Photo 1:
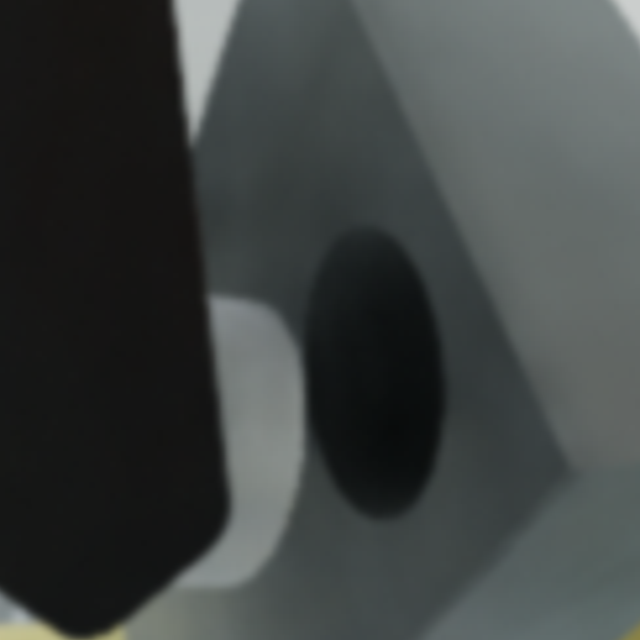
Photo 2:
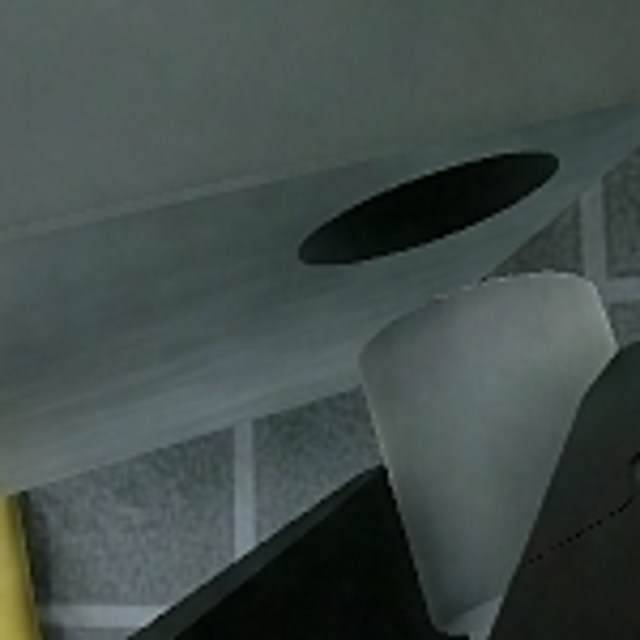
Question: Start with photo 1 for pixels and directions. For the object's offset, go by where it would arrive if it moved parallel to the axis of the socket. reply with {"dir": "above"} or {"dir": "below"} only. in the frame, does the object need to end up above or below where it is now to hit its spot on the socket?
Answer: {"dir": "above"}

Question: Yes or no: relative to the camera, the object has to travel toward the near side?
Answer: Yes

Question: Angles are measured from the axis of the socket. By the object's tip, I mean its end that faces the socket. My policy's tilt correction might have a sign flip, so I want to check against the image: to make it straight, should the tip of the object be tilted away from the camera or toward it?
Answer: The tip should be tilted toward the camera.

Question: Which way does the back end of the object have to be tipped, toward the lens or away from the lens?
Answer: Away from the lens

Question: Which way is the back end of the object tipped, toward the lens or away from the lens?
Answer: Toward the lens

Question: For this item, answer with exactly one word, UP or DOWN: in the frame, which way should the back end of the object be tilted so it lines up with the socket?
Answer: DOWN
